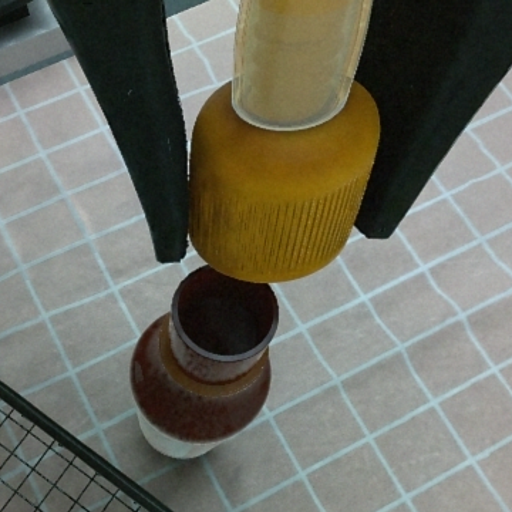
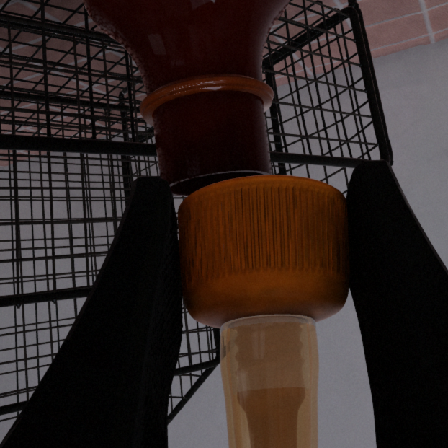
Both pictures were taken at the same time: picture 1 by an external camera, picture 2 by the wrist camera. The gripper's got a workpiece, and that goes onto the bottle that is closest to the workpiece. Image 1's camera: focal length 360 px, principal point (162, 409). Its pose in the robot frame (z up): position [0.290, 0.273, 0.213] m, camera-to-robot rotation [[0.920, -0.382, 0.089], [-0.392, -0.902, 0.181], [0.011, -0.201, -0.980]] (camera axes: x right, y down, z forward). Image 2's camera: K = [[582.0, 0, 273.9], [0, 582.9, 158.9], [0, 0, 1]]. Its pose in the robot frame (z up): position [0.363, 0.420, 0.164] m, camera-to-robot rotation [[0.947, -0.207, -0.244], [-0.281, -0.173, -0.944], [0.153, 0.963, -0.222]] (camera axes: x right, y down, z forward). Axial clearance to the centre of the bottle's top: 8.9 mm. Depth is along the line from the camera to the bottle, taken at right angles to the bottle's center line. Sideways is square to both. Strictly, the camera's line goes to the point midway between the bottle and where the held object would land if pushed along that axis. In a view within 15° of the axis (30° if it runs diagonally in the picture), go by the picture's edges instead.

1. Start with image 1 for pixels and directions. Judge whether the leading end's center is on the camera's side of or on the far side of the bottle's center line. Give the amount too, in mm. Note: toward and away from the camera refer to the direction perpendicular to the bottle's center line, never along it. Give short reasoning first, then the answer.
Image 1: leading end at (266, 224), bottle at (225, 310)
Image 2: leading end at (262, 208), bottle at (217, 184)
Let g be the gap along the axis, d the offset away from image 1's camera, and s the offset to the right in image 1
s ≈ 1.1 mm
In image 1 it looks 18.7 mm out along the axis: 0.48 g + 0.88 d - 0.01 s = 18.7
In image 2 it looks 5.9 mm out along the axis: 0.98 g - 0.18 d + 0.08 s = 5.9
Solving: g = 8.9 mm, d = 16.4 mm
Answer: 16.4 mm to the far side
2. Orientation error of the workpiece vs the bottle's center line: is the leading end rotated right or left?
Right
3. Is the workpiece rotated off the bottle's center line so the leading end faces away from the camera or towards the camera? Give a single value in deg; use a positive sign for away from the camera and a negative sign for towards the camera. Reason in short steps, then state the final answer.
If it were straight, the workpiece would be seen about 41° from end-on
It's seen about 51° from end-on
Its tail end leans 51 - 41 = 10° away from the camera, so its leading end points towards the camera
Answer: -10
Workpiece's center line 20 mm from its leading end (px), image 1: (286, 112)
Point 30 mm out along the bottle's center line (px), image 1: (265, 209)
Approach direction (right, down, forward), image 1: [-0.01, 0.20, 0.98]
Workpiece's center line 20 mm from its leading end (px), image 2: (268, 313)
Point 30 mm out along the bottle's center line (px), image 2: (236, 324)
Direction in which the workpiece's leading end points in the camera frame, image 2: [-0.06, -0.90, 0.44]
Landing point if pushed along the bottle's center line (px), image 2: (255, 164)
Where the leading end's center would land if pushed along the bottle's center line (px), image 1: (254, 251)
